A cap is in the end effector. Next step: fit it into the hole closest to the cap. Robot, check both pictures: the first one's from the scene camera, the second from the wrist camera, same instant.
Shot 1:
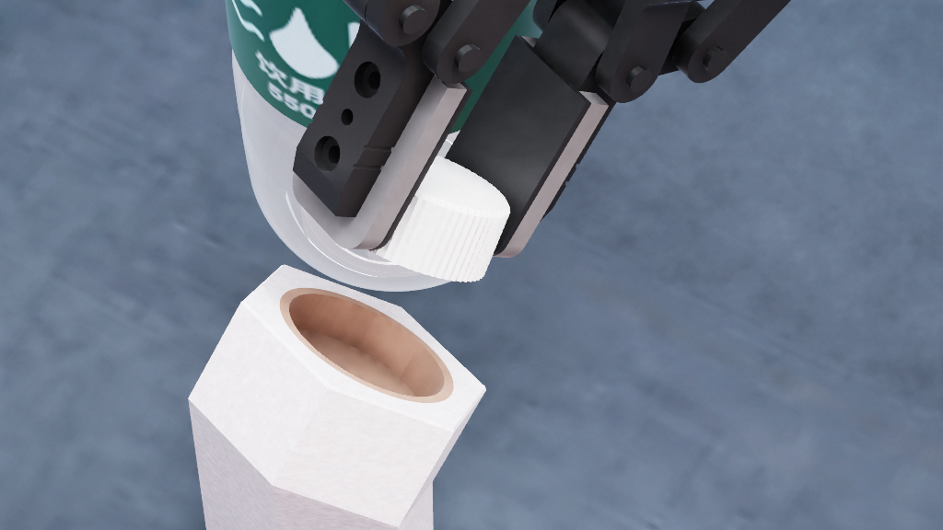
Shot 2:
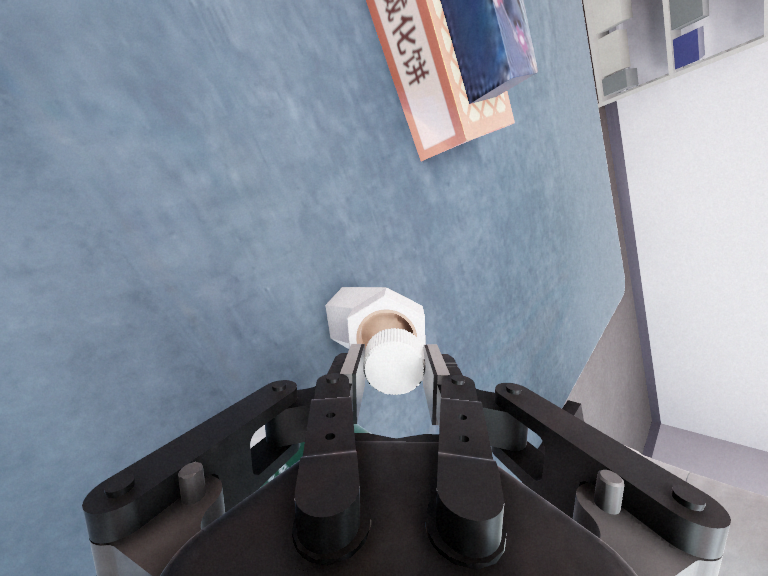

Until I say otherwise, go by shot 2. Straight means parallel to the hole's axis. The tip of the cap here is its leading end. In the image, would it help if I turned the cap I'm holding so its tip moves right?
Yes
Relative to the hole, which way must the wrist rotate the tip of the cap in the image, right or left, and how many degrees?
Right, 2 degrees
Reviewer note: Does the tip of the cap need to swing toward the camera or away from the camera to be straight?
The tip needs to swing 7° away from the camera.
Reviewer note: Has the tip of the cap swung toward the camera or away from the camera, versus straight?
The tip has swung 7° toward the camera.
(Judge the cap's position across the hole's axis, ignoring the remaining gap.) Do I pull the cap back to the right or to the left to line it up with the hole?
left
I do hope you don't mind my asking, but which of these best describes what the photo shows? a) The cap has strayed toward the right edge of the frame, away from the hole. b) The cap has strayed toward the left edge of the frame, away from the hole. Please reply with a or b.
a
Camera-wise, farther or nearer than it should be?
Nearer
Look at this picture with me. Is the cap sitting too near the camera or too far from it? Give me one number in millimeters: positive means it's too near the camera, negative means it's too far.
+1.1 mm
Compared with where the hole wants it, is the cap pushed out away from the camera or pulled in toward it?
Pulled in
